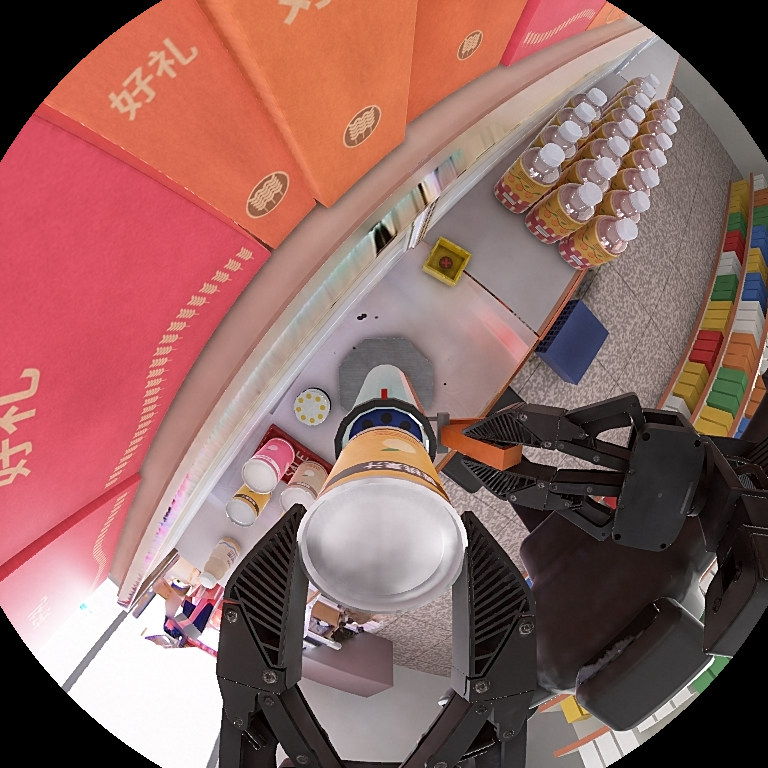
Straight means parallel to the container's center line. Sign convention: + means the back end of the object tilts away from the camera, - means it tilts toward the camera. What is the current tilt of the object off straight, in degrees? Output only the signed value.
-7
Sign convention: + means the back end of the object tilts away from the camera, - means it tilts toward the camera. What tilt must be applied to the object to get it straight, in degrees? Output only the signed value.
+7
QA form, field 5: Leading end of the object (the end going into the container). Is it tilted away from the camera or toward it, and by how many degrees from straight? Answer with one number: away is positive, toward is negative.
7°
